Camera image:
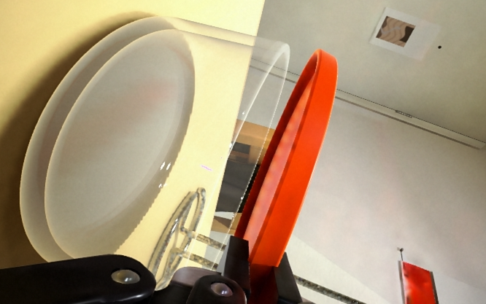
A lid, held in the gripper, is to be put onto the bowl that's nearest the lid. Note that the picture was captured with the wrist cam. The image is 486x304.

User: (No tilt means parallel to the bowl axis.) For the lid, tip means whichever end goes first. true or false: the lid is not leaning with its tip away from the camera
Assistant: true
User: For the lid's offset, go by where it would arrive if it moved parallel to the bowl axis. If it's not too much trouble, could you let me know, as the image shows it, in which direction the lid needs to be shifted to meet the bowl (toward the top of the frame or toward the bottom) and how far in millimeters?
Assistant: Toward the bottom of the frame, 3 mm
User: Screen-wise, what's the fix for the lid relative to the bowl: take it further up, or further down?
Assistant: Take it further down on the screen.
